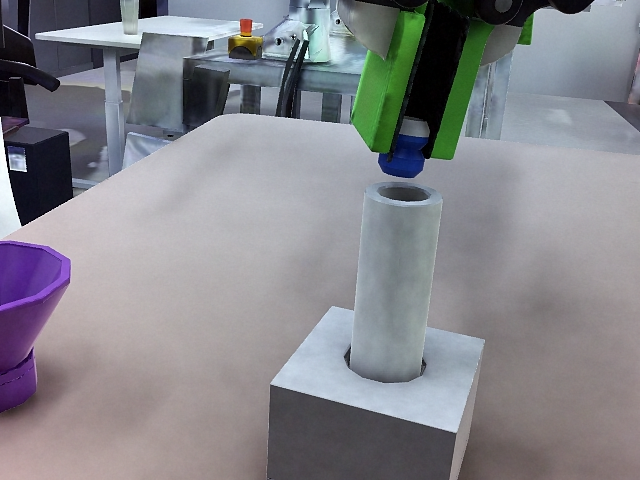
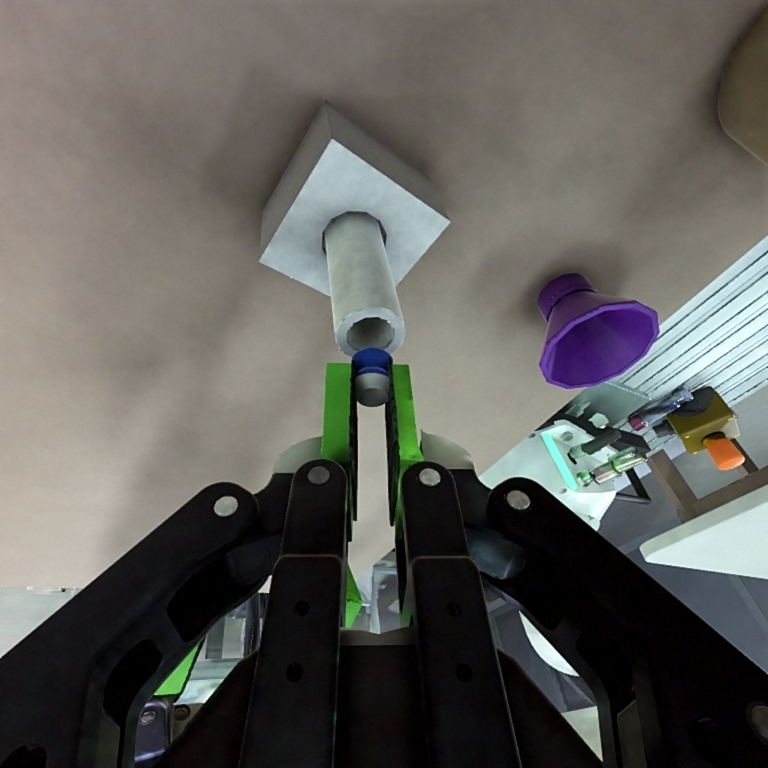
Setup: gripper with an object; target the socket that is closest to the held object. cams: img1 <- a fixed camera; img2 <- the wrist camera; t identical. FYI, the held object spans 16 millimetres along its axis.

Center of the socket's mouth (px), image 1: (403, 192)
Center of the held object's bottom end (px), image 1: (398, 174)
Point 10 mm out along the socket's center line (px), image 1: (407, 158)
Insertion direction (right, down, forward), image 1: [-0.06, 0.93, 0.37]
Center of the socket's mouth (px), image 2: (370, 335)
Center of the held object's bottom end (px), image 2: (372, 356)
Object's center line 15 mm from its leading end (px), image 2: (372, 395)
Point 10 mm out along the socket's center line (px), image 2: (375, 358)
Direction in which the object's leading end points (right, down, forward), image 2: [-0.02, -0.79, 0.62]
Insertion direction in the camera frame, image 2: [-0.14, -0.74, 0.65]
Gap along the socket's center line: 0.004 m
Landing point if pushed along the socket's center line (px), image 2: (370, 347)
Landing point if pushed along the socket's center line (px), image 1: (397, 187)

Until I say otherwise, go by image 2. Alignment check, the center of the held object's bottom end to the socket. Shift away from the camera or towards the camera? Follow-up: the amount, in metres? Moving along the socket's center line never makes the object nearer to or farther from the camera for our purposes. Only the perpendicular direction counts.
Towards, 0.005 m

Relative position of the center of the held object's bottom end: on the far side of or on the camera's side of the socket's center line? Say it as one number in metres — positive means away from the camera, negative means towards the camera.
0.005

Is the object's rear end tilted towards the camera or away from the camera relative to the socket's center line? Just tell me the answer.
Away

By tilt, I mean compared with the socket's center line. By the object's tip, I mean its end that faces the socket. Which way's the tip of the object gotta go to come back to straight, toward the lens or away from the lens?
Away

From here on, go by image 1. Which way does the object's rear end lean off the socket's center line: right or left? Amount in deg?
Right, 5 degrees

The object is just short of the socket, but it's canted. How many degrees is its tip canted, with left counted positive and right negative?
+5°
